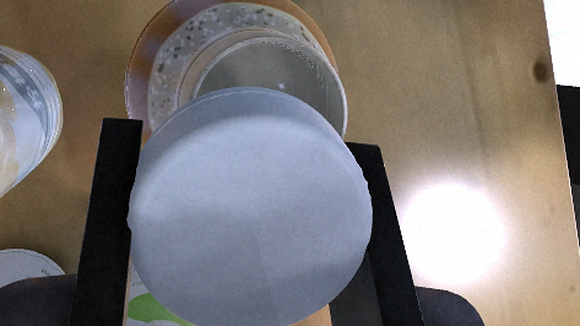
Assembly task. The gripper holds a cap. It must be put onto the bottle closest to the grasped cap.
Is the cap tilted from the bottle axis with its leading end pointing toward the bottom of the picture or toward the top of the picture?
Up
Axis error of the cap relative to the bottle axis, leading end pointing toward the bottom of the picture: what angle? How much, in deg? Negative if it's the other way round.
-9.8
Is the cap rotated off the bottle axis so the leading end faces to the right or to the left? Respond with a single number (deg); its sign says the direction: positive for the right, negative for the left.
+1.4
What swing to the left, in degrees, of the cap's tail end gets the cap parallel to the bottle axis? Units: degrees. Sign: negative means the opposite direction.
-1.4
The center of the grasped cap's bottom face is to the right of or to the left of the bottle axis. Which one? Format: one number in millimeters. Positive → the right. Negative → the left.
-6.1
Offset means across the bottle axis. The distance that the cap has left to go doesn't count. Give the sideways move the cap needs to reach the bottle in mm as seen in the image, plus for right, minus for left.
+6.1 mm
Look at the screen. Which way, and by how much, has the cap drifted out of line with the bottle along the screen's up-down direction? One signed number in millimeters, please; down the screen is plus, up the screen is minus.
+12.1 mm
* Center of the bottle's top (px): (268, 117)
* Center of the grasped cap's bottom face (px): (244, 191)
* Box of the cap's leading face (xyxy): [132, 85, 349, 284]
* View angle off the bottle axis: 12.2 deg
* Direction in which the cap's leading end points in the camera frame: [-0.15, -0.35, 0.93]
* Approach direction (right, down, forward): [-0.18, -0.18, 0.97]
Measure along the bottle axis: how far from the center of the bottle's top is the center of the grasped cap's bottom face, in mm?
Can't tell exactly from nearly end-on: probably 0 to 12 mm. A look from the side would settle it.
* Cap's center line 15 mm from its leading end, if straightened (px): (256, 216)
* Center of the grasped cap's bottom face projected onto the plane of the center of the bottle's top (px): (237, 179)
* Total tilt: 9.9 deg
